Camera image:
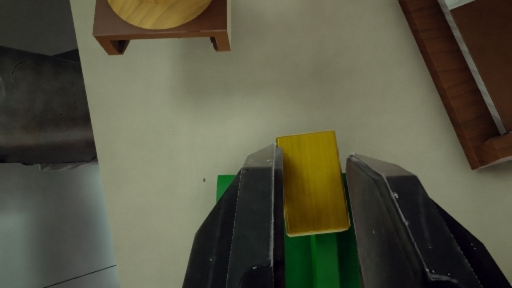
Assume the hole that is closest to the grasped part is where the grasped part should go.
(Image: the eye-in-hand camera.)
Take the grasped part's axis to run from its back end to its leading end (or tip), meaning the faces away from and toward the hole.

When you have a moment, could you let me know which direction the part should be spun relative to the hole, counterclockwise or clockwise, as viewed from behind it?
Clockwise
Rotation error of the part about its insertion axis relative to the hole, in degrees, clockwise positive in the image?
-5
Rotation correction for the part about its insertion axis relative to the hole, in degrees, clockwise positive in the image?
+5
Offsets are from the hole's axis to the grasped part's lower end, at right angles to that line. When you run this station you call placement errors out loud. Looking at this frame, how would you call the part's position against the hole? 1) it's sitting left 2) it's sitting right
2
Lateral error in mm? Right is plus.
7 mm
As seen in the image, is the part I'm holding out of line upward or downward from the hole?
upward
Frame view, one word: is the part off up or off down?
up
